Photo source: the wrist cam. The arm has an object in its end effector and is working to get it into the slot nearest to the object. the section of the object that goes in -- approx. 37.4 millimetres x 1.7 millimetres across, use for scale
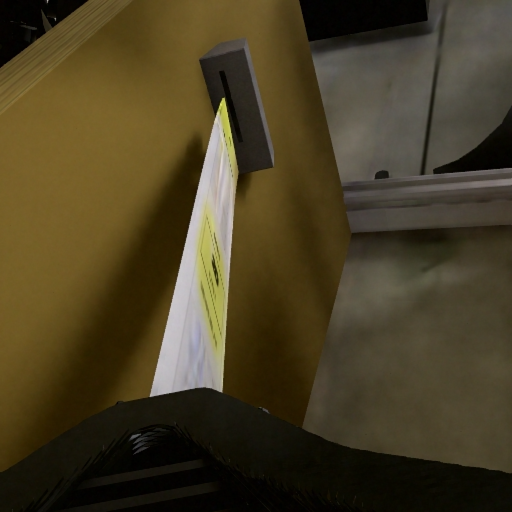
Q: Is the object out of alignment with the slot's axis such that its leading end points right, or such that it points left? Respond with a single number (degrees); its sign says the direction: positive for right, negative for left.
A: -0.6
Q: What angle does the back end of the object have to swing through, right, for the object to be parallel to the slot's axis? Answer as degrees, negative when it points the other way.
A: -0.6
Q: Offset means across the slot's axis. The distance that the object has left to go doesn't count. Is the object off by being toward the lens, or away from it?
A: Away from the lens, 7.1 mm.
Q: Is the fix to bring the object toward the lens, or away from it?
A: Toward the lens, 7.1 mm.
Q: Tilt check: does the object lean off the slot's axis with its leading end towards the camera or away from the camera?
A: away
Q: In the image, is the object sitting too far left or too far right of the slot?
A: Right
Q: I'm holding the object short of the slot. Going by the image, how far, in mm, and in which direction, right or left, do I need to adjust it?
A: 2.0 mm, left
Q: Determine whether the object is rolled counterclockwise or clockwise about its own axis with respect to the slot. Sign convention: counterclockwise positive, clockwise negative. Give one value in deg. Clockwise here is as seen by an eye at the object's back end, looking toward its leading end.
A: -4.1
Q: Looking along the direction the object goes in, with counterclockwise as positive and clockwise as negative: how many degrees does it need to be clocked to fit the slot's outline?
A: 4.1°
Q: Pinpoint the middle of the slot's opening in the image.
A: (231, 107)
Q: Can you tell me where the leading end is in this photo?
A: (230, 136)
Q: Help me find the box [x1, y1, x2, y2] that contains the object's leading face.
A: [222, 98, 238, 172]
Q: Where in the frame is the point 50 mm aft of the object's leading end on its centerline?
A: (227, 166)
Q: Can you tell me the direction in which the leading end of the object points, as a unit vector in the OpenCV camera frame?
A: [-0.01, -0.43, 0.90]
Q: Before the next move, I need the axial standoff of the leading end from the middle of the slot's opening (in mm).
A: 21.1 mm
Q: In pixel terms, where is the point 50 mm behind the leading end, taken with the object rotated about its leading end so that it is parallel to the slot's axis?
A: (223, 179)
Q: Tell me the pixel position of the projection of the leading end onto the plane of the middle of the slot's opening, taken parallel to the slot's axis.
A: (233, 121)
